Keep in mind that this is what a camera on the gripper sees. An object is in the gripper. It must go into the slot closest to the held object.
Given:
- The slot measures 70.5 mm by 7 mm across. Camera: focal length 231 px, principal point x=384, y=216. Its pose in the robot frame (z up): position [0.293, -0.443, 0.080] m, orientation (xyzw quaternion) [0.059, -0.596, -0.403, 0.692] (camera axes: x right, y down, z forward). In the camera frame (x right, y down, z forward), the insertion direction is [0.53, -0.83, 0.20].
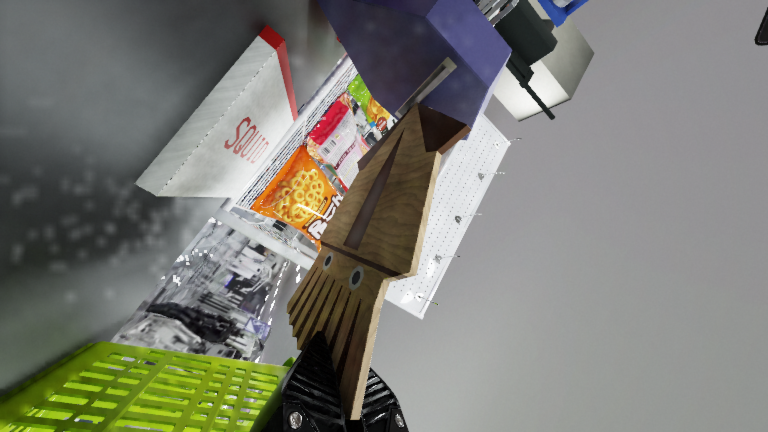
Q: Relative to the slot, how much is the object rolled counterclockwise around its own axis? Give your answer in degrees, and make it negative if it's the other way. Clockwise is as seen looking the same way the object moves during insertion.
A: -12.2
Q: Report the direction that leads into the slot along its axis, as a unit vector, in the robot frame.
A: [-0.60, -0.80, 0.00]
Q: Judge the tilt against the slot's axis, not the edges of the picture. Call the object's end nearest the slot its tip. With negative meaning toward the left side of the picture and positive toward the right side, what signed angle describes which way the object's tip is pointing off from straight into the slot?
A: -8.3°
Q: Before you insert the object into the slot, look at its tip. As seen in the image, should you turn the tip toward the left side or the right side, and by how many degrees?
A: The right side, 8.3 degrees
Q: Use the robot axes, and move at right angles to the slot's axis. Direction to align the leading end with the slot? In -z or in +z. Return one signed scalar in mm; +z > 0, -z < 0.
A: -4.4
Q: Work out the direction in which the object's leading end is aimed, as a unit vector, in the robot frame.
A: [-0.63, -0.76, -0.14]
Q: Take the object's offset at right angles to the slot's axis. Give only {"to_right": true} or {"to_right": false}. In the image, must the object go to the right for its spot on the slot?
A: {"to_right": false}
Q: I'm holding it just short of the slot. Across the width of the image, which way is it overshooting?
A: To the right.
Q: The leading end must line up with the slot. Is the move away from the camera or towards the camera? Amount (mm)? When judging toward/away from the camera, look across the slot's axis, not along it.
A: 6.6 mm towards
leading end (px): x=418, y=103
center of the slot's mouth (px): x=419, y=95
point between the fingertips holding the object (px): x=320, y=336
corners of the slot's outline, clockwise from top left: x=442, y=63, x=450, y=71, x=403, y=116, x=397, y=111
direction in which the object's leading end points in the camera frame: [0.39, -0.89, 0.21]
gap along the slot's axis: 1.2 mm
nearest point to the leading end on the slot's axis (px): x=418, y=96
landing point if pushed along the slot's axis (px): x=419, y=102
